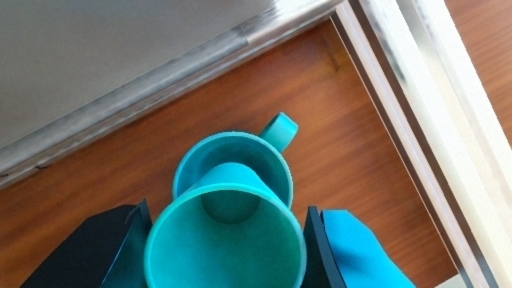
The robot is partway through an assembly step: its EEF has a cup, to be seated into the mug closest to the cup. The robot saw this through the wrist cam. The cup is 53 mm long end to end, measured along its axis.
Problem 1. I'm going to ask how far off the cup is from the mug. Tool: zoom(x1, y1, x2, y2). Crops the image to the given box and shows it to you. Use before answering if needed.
zoom(100, 88, 300, 288)
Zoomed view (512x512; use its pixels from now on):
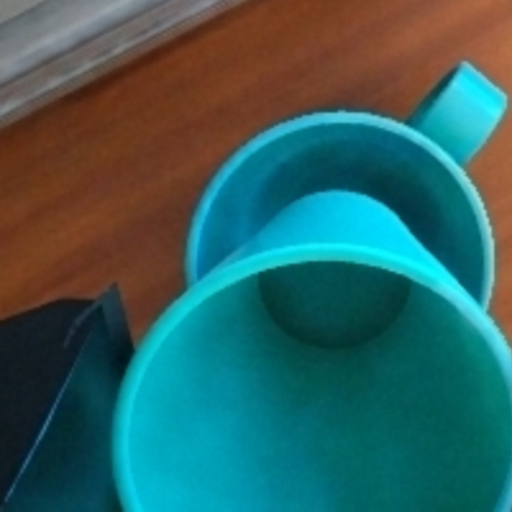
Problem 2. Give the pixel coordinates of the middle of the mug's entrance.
(342, 267)
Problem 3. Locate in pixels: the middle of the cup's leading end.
(336, 270)
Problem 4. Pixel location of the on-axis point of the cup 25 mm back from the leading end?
(332, 329)
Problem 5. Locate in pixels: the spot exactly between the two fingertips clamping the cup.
(330, 356)
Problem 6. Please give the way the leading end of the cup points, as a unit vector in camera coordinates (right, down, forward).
[-0.08, -0.14, 0.99]
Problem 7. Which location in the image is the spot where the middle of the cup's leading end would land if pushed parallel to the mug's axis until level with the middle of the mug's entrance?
(336, 264)
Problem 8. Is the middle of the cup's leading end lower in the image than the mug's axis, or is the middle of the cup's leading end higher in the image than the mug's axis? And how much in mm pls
0.5 mm higher
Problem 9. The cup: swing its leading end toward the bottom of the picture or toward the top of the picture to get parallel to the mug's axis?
down
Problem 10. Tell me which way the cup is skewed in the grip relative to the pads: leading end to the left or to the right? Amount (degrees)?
1 deg left
